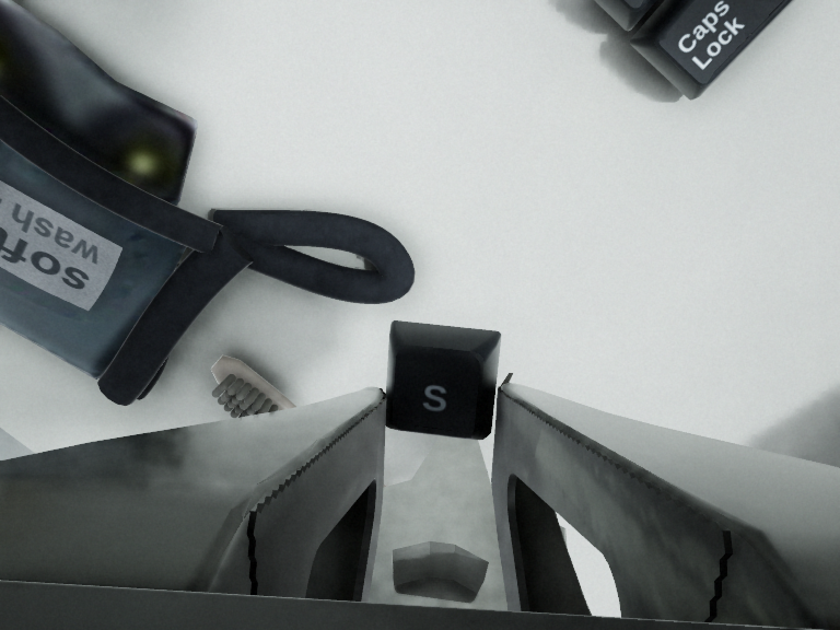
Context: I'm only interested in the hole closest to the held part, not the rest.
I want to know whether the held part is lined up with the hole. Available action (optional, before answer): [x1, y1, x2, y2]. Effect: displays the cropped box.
[220, 190, 630, 600]
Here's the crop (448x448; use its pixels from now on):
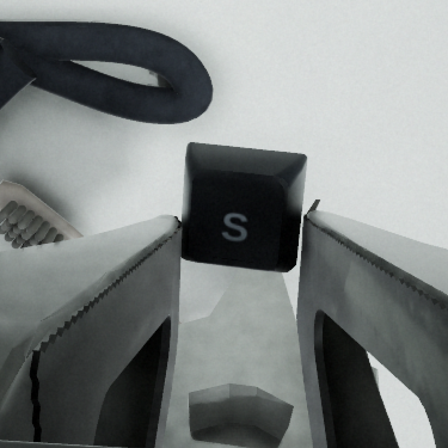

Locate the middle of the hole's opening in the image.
(238, 413)

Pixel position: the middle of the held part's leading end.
(235, 268)

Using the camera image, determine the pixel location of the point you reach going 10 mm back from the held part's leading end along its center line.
(240, 205)

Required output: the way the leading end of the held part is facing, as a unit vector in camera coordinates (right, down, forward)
[-0.07, 0.97, 0.23]

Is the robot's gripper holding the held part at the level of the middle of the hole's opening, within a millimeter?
no

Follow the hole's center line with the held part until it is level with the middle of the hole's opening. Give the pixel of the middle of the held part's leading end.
(233, 423)

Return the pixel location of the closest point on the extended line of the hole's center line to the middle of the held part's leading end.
(240, 260)

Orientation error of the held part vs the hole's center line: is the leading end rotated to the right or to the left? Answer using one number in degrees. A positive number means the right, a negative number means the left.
-4

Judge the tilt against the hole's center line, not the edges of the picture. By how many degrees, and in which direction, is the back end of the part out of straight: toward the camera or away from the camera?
15°, away from the camera

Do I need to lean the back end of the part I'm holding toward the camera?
Yes.

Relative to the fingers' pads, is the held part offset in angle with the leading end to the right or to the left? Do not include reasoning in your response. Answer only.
left

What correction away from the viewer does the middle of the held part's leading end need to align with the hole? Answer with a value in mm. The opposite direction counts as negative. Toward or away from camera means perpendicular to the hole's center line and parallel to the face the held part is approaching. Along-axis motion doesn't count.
+1.9

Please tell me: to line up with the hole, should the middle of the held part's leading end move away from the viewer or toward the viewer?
away

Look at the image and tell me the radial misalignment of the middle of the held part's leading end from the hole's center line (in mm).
2.1
